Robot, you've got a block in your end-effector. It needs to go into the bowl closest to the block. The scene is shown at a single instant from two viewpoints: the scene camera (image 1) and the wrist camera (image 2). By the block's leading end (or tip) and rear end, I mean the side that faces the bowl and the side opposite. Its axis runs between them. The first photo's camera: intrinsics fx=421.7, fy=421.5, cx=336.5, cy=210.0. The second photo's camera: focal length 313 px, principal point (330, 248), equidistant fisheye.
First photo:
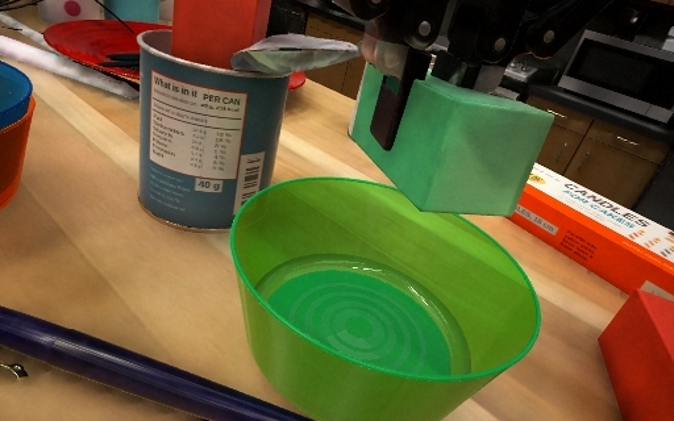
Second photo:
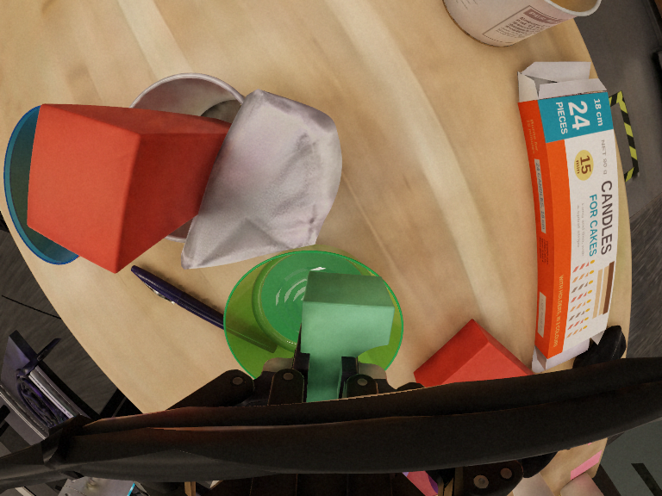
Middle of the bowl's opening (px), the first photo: (386, 249)
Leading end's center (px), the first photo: (419, 172)
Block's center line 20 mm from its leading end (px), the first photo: (434, 125)
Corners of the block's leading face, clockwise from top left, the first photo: (349, 138), (419, 146), (512, 218), (419, 213)
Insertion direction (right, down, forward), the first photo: [-0.23, 0.85, 0.48]
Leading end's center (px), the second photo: (339, 336)
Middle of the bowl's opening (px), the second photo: (312, 336)
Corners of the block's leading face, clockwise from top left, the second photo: (308, 270), (382, 275), (364, 387), (303, 384)
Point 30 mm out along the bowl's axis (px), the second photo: (310, 367)
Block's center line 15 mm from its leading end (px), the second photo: (339, 351)
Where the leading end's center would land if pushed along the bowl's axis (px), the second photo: (338, 312)
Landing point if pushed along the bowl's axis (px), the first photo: (401, 222)

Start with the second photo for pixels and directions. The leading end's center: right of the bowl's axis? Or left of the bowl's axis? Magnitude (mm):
Right, 16.0 mm

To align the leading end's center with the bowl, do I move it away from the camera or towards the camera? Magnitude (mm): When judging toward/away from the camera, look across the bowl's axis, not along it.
Away, 19.0 mm

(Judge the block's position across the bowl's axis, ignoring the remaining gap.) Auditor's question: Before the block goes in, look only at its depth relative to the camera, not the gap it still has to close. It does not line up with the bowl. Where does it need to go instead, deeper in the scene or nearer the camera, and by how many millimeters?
Deeper in the scene, 19.0 mm

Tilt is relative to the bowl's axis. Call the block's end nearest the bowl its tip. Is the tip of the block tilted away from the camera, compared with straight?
Yes

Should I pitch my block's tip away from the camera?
No.

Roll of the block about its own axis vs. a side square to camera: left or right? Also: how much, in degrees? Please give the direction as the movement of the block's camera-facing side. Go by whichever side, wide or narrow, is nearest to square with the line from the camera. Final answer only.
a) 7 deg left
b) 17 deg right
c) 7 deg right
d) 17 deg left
c
